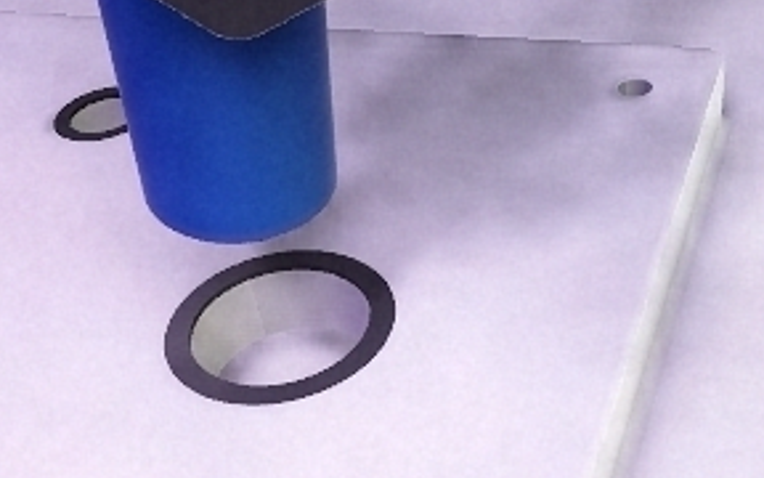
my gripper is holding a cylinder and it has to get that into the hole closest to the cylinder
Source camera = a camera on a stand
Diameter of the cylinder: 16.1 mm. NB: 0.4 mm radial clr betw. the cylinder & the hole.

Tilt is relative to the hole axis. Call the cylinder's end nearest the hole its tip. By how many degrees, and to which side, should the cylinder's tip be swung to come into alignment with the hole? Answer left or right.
5 degrees, right
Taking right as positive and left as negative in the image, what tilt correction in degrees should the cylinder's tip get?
5°
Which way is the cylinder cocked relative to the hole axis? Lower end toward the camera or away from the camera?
Away
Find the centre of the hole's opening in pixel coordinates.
(279, 322)
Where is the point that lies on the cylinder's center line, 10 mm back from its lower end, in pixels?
(225, 79)
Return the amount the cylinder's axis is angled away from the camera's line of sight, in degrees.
52
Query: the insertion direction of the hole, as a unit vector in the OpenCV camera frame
[0.12, 0.69, 0.72]
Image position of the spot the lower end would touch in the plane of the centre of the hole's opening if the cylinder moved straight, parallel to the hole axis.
(279, 323)
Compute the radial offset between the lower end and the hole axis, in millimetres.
0.3
